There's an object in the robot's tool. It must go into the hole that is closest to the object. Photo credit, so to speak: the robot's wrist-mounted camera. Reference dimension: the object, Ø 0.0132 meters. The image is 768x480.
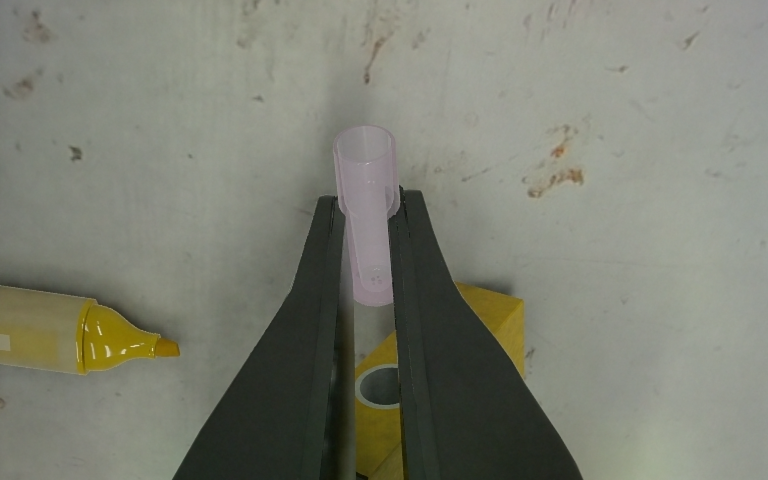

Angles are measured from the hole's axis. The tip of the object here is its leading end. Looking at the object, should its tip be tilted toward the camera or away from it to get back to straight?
toward
